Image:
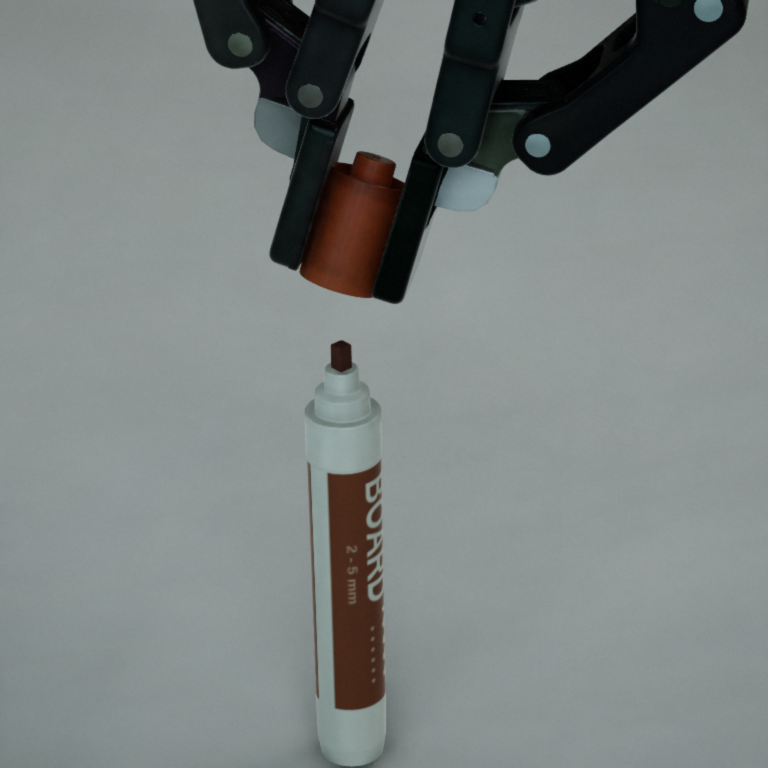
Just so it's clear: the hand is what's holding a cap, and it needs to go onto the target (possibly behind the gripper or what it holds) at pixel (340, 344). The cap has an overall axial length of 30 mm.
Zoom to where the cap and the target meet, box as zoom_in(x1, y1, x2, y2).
zoom_in(210, 170, 450, 410)
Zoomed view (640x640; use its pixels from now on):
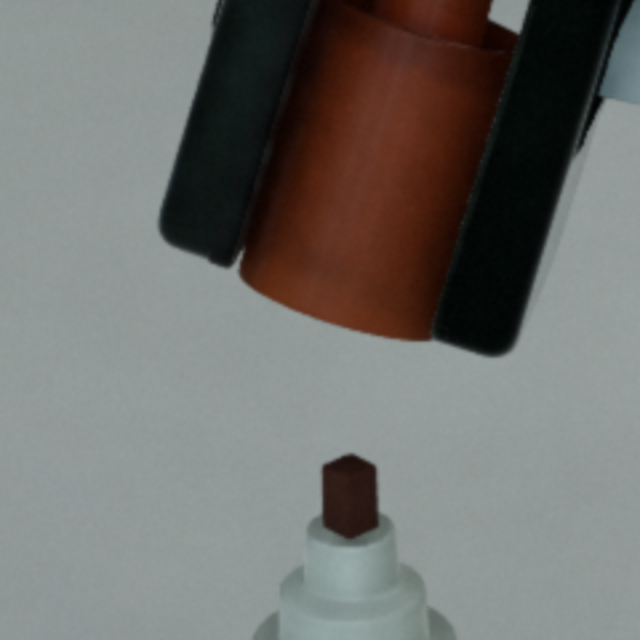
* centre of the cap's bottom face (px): [339, 304]
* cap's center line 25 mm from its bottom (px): [426, 25]
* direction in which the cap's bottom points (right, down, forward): [-0.30, 0.93, 0.23]
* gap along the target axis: 15.1 mm
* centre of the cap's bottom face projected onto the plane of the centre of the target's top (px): [344, 463]
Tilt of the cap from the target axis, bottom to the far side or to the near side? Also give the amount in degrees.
near side, 14°
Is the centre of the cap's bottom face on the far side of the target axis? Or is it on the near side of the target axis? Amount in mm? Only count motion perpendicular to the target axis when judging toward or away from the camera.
far side, 0.1 mm
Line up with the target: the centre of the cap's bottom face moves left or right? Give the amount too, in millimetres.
right, 0.4 mm
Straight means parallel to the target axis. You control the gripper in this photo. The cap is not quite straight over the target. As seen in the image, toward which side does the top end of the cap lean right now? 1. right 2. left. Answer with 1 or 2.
1
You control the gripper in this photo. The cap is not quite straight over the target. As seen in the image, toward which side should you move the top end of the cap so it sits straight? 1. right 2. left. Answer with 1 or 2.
2
